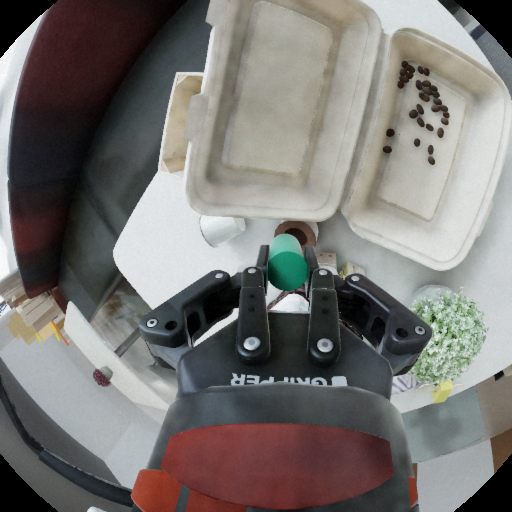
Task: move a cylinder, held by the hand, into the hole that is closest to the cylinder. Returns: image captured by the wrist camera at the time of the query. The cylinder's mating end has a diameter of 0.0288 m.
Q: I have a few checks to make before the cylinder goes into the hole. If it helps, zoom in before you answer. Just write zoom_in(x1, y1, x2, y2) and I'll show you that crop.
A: zoom_in(220, 170, 370, 320)
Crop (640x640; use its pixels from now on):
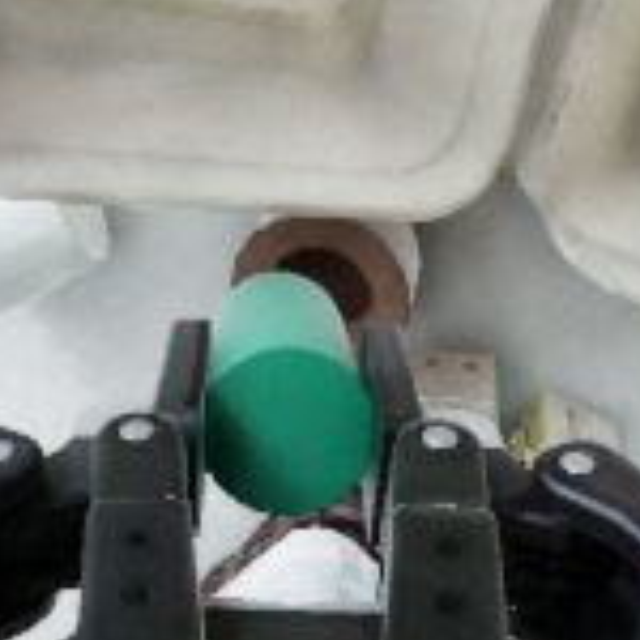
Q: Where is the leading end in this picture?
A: (278, 336)
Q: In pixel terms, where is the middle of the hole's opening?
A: (318, 300)
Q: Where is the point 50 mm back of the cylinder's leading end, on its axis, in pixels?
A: (283, 410)
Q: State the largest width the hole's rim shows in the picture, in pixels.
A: 112 px
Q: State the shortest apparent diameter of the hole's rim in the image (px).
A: 100 px
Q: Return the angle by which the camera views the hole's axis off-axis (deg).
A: 25 deg
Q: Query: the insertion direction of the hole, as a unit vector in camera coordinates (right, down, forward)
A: [0.32, -0.44, 0.84]
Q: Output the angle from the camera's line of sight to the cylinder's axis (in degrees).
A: 14 deg
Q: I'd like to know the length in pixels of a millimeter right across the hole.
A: 3.7
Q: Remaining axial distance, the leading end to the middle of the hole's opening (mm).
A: Hard to tell from this far: roughly 27 to 54 mm. A closer look would settle it.
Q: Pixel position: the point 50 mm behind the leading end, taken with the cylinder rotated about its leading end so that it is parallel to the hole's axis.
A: (217, 457)
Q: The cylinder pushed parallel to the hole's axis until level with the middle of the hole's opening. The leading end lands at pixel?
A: (316, 258)
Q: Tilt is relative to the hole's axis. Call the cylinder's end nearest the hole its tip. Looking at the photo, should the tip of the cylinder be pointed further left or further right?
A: It should be pointed further right.
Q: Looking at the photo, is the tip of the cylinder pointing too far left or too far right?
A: It's pointing too far left.
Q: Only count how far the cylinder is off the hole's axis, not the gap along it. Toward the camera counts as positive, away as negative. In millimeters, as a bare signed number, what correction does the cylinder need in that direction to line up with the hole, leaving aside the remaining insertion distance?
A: -10.6
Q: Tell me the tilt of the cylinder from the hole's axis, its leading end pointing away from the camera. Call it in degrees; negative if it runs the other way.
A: 15
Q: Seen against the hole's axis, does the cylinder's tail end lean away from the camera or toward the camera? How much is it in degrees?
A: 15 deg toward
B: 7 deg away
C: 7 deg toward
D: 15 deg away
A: A
